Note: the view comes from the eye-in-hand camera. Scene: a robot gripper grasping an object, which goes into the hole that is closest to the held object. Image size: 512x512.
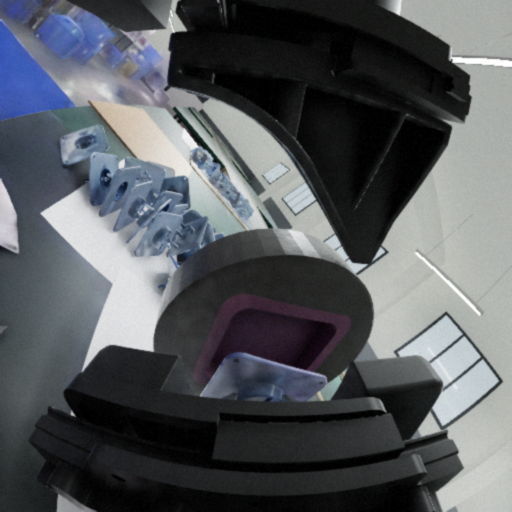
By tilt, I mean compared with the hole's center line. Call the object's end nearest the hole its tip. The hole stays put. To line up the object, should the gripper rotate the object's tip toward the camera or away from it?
Rotate the tip 2.5° toward the camera.
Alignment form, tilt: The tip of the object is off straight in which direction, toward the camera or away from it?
The tip is off straight by 2.5° away from the camera.
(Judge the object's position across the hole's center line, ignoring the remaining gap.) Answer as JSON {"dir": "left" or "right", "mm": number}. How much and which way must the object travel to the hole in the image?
{"dir": "right", "mm": 11}
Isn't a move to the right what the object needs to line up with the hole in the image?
Yes
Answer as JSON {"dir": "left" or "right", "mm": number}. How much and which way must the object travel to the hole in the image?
{"dir": "right", "mm": 11}
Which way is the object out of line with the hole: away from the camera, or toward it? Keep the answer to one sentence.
It is out of line away from the camera.
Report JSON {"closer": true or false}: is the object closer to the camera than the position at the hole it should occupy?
{"closer": false}
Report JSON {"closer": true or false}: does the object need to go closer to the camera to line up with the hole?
{"closer": true}
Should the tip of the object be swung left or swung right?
It should be swung left.
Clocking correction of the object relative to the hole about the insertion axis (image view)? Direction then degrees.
CCW 2.3 deg
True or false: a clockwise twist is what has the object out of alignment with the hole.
True
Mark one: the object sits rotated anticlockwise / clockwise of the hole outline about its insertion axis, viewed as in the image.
clockwise
